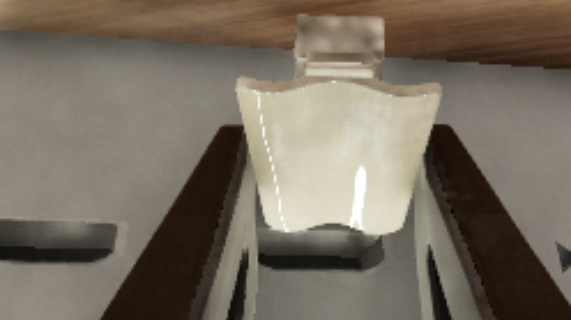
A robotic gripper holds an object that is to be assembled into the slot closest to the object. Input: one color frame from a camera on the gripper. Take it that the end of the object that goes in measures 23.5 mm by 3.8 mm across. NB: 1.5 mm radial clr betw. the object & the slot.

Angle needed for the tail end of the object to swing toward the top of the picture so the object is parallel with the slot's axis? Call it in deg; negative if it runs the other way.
-1

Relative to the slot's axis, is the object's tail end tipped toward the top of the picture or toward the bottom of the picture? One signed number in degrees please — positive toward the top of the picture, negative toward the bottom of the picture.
1

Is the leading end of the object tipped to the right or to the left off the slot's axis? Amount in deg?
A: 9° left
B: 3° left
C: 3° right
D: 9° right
D

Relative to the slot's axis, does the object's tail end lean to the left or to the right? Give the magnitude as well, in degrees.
left, 9°

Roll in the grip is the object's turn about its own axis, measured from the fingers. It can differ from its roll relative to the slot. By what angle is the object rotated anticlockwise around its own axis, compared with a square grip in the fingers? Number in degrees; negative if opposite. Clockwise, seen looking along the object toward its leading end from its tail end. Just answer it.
-2

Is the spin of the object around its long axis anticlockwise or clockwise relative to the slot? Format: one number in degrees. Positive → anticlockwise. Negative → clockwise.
-2
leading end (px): (333, 223)
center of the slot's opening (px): (318, 249)
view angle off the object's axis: 15°
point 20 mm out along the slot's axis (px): (336, 222)

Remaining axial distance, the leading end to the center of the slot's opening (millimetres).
Unclear when looking along the axis: probably 11 to 27 mm. A look from the side would settle it.
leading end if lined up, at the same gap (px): (335, 223)
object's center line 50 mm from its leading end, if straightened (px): (406, 113)
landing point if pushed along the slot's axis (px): (316, 249)
